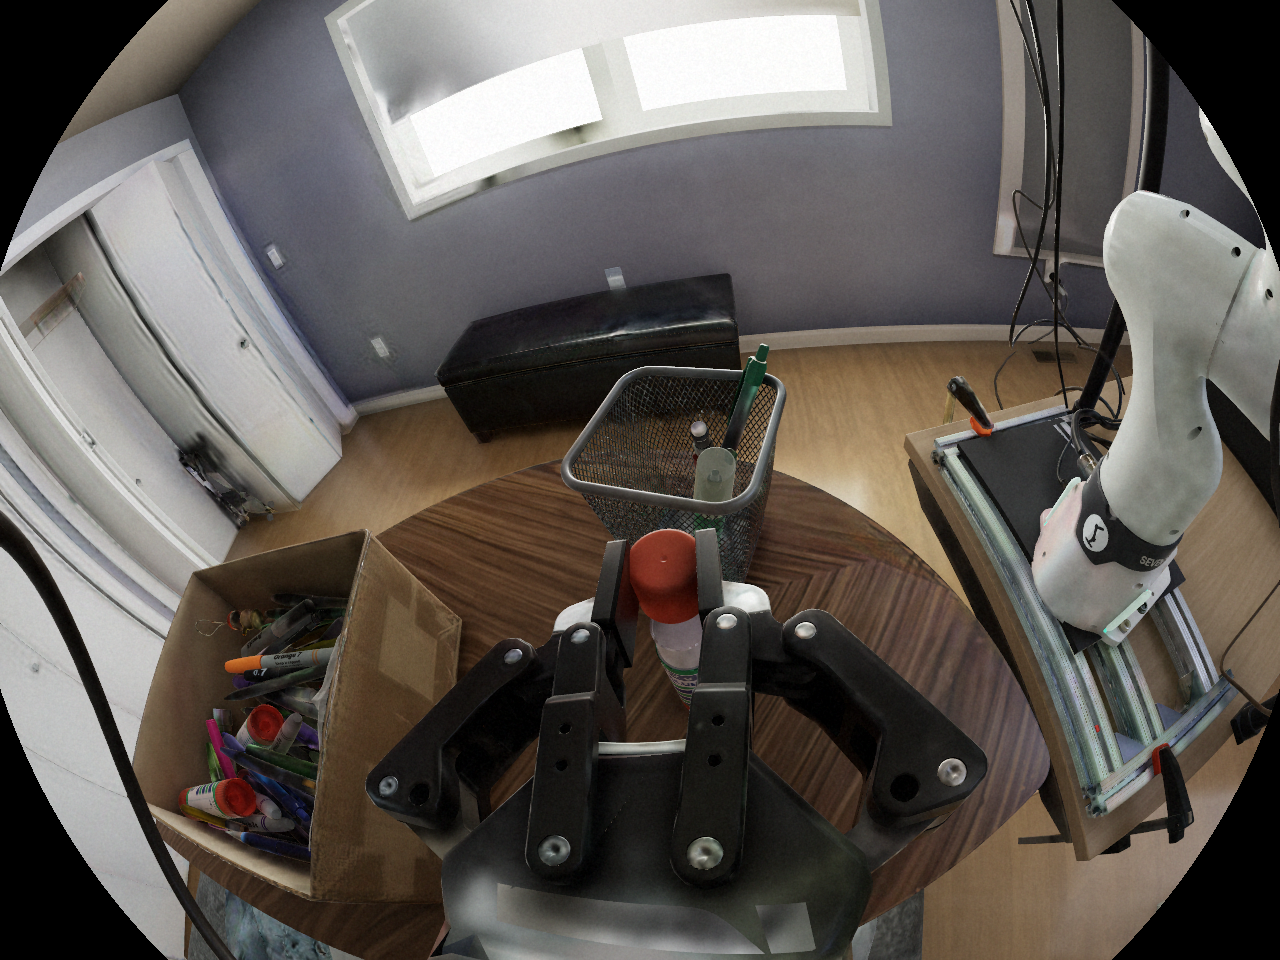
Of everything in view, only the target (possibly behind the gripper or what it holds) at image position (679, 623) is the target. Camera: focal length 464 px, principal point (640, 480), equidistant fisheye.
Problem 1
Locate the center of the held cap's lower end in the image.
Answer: (673, 591)

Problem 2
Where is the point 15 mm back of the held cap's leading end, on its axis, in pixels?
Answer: (666, 569)

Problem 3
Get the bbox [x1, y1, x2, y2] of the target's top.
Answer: [649, 596, 710, 651]

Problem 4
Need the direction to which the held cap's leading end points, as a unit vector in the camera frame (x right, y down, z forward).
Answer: [0.21, 0.68, 0.70]

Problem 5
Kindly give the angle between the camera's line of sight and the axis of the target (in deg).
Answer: 26

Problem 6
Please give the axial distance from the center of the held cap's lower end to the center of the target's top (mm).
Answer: 15.3

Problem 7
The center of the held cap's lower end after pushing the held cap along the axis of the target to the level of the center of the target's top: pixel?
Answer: (680, 610)

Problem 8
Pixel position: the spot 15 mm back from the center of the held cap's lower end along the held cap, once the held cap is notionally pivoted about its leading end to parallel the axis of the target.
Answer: (666, 570)

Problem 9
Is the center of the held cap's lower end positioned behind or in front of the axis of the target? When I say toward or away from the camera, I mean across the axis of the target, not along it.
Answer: Behind

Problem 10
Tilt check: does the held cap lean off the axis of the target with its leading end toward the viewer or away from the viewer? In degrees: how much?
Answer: 1° toward
